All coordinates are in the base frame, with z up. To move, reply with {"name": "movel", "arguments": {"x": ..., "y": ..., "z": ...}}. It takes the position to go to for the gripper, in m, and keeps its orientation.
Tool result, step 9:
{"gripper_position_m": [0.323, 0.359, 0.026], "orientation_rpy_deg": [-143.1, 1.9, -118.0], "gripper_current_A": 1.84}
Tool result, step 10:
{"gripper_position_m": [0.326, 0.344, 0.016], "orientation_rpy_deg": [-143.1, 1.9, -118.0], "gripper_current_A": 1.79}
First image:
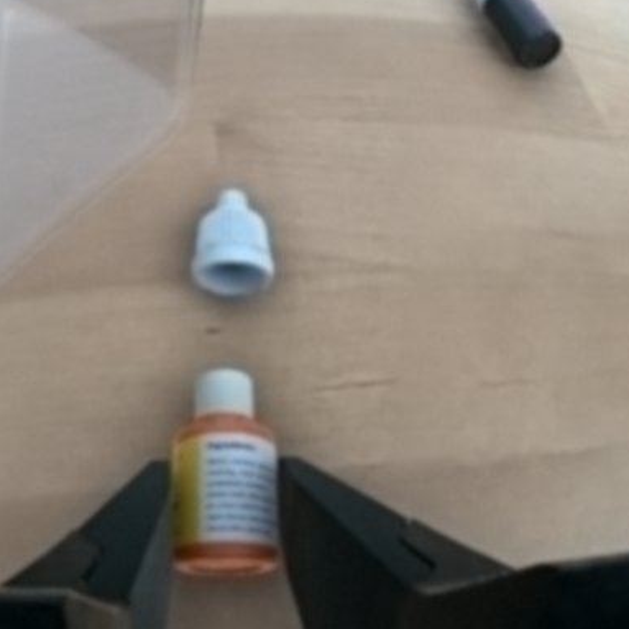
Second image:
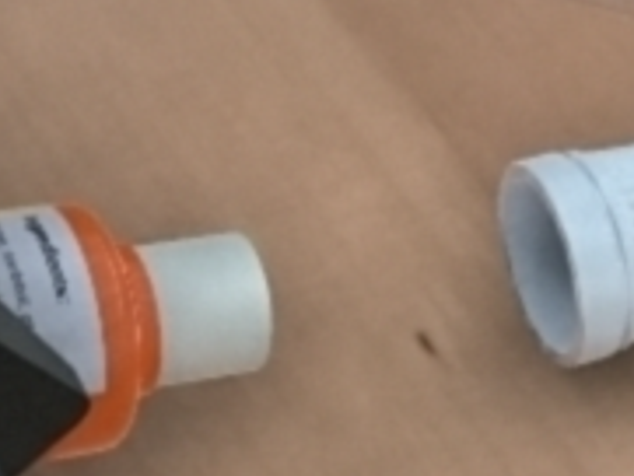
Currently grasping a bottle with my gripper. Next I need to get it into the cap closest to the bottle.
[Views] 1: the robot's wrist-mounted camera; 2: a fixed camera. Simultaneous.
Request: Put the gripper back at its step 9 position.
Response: {"name": "movel", "arguments": {"x": 0.323, "y": 0.359, "z": 0.026}}
